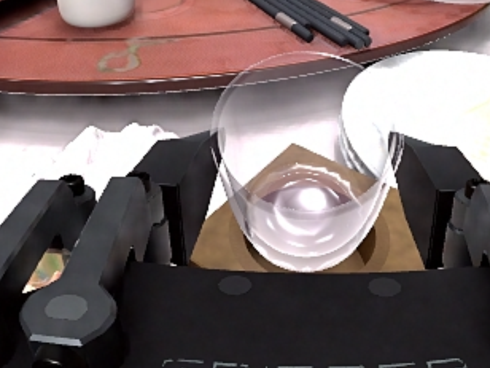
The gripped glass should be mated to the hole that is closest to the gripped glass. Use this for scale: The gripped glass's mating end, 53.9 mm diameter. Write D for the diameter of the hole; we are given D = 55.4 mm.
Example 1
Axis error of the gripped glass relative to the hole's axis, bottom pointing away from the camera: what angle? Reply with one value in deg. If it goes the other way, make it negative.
+22
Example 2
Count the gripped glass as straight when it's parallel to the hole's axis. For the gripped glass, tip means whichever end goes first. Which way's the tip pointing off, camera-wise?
Away from the camera.
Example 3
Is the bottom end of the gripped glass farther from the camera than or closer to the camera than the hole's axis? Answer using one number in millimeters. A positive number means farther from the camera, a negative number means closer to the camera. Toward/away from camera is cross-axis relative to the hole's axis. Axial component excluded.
-0.3
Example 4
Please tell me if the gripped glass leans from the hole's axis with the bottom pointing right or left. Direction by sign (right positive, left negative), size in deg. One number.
+2
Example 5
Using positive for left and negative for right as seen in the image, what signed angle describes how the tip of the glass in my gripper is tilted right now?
-2°
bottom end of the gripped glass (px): (305, 214)
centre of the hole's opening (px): (310, 230)
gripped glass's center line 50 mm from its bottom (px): (306, 156)
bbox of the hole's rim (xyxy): [243, 185, 375, 285]
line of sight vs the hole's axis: 41°
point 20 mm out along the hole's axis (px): (314, 197)
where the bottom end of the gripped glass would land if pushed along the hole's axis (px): (303, 230)
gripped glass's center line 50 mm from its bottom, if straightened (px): (316, 113)
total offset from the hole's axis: 2.7 mm
